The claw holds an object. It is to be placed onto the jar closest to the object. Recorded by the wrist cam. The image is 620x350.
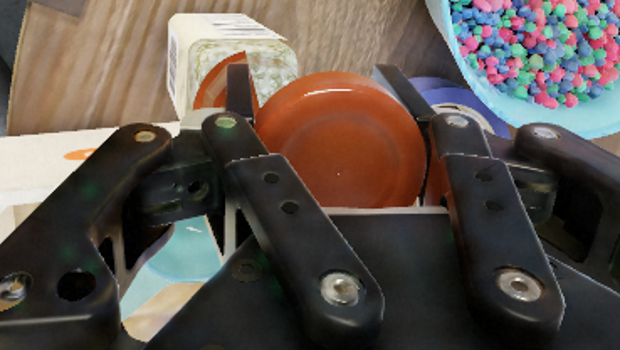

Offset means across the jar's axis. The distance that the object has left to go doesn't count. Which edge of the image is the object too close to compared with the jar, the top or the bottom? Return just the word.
top

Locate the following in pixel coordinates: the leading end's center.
(328, 150)

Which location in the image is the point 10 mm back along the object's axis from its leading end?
(336, 167)

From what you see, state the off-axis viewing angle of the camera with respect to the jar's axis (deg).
26 deg

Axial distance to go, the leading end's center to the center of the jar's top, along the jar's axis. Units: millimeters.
36.3 mm

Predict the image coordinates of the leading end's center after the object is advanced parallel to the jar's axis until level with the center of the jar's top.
(284, 108)
